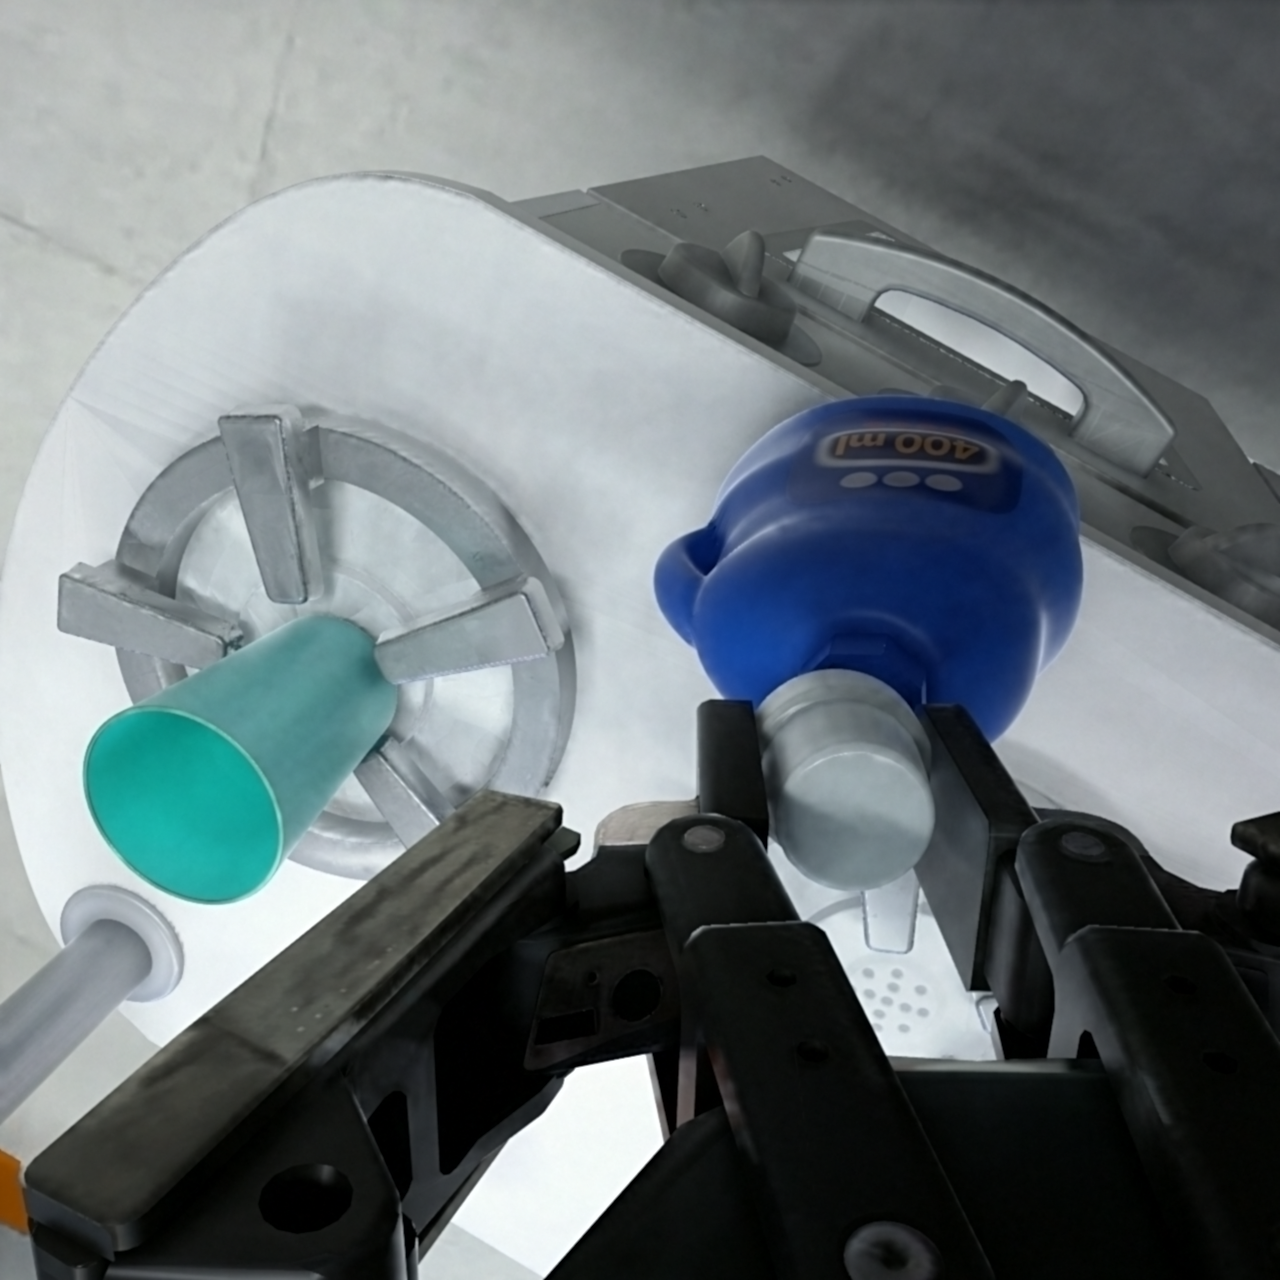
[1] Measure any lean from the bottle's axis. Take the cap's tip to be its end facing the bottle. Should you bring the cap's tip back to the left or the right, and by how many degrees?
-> The right, 11°
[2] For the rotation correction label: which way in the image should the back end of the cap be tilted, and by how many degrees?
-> Left, 11°
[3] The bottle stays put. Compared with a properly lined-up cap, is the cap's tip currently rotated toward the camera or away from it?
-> The tip is rotated 12° away from the camera.
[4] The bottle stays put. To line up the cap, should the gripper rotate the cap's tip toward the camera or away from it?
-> Rotate the tip 12° toward the camera.
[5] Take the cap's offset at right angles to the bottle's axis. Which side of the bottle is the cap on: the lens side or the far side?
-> the far side
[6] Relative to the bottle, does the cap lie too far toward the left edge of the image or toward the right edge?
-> It lies too far toward the left edge.
